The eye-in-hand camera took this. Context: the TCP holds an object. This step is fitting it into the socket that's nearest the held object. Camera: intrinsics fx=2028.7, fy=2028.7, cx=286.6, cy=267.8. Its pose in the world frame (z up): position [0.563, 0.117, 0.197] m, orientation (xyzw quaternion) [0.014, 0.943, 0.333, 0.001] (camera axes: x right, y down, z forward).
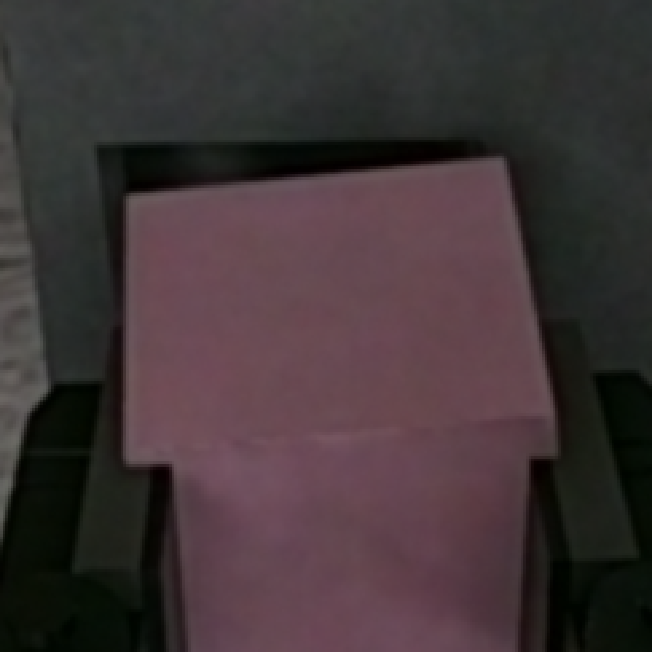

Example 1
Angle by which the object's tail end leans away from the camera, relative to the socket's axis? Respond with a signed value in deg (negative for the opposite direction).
-1
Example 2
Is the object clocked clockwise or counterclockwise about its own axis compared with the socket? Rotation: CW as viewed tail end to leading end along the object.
Counterclockwise
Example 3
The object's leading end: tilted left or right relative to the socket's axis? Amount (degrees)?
0°
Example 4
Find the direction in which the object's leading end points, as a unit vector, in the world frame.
[0.00, 0.02, -1.00]
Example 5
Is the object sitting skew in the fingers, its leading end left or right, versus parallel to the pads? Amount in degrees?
0°
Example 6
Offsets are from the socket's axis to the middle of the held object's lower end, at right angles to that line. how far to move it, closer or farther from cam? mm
farther, 2.7 mm
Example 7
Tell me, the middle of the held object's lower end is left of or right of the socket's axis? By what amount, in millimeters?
Right, 4.3 mm
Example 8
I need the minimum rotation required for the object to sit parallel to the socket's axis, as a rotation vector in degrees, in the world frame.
[-1, 0, 0]
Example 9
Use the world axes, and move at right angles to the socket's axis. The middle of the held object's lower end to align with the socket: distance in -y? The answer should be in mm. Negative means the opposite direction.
-2.7
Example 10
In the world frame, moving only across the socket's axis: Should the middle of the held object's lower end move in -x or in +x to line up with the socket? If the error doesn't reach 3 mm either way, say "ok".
+x
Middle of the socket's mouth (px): x=295, y=291
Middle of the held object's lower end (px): x=340, y=321
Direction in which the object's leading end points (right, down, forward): [0.00, -0.62, 0.79]
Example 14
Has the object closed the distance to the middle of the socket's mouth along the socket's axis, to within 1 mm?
No
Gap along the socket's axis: 8.0 mm
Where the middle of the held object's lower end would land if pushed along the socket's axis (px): x=338, y=269
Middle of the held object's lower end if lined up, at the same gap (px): x=296, y=344
